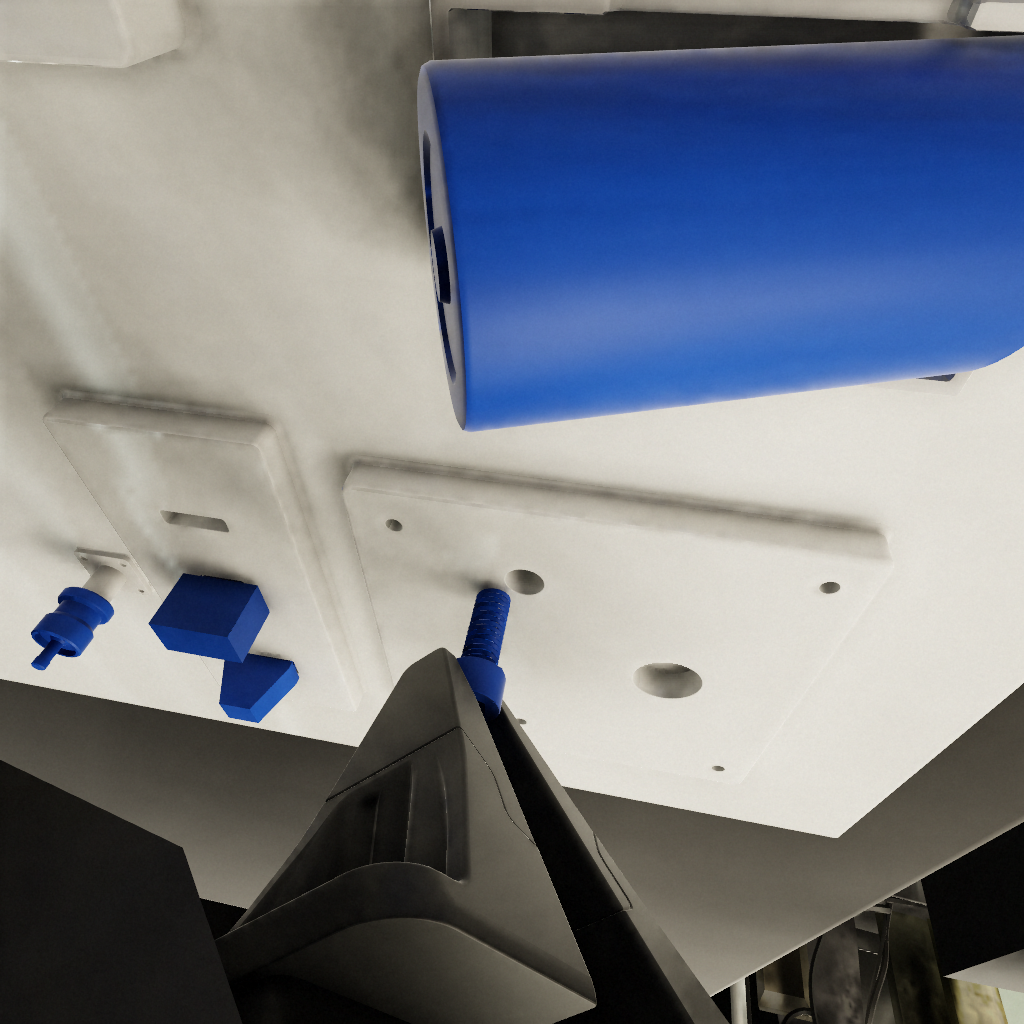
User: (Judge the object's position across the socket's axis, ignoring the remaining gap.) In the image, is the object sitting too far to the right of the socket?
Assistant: No

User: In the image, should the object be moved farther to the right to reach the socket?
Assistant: Yes

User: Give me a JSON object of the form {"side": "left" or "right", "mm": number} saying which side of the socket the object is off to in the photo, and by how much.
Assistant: {"side": "left", "mm": 5.9}

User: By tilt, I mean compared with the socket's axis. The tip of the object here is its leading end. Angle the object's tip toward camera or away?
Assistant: toward

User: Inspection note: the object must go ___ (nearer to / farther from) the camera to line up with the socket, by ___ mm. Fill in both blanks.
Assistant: Nearer to, 6.7 mm

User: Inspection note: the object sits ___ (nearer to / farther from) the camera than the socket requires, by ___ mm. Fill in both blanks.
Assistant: Farther from, 6.7 mm
